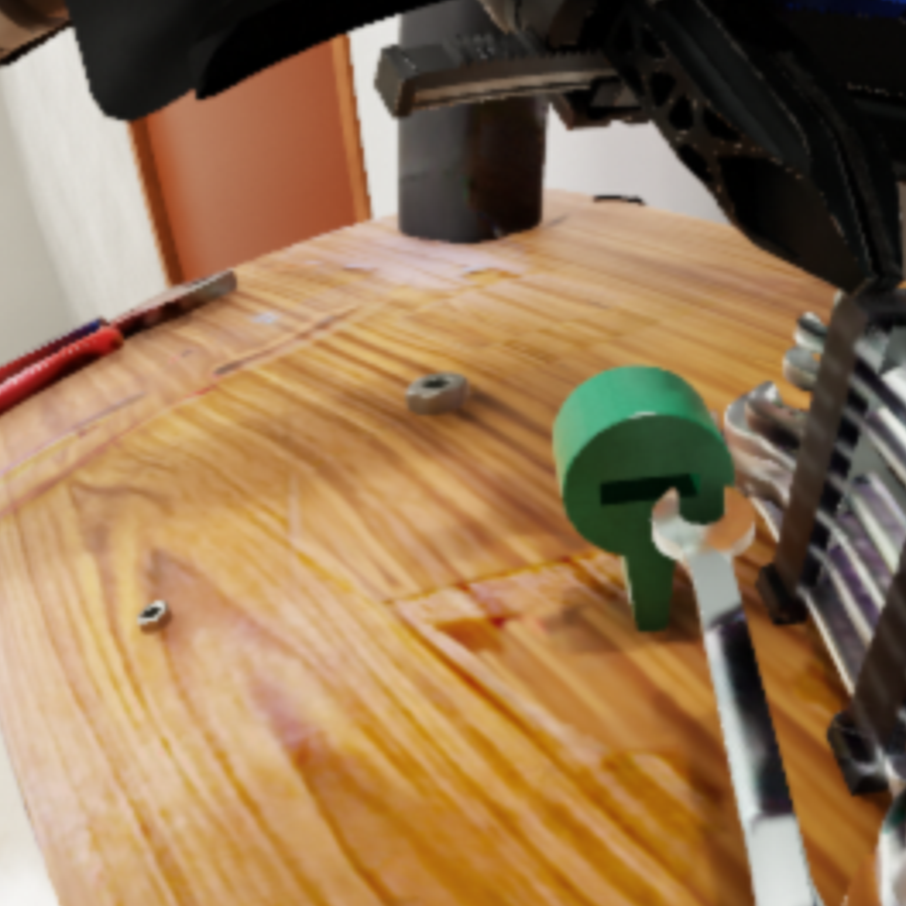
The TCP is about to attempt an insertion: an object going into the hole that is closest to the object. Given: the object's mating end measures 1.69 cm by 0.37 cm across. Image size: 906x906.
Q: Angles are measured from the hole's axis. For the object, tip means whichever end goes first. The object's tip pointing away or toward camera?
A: toward
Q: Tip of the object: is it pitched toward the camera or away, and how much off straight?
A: Toward, 7°
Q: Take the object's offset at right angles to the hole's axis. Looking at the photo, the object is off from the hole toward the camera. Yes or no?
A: Yes
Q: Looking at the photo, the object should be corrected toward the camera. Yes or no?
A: No
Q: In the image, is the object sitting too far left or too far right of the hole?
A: Right
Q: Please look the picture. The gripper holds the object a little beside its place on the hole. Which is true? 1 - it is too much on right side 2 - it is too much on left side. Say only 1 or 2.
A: 1
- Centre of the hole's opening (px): (649, 489)
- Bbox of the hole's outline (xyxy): [599, 473, 699, 505]
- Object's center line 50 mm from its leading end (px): (745, 719)
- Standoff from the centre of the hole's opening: 12.2 mm
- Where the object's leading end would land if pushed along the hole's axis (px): (684, 462)
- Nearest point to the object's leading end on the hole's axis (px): (660, 522)
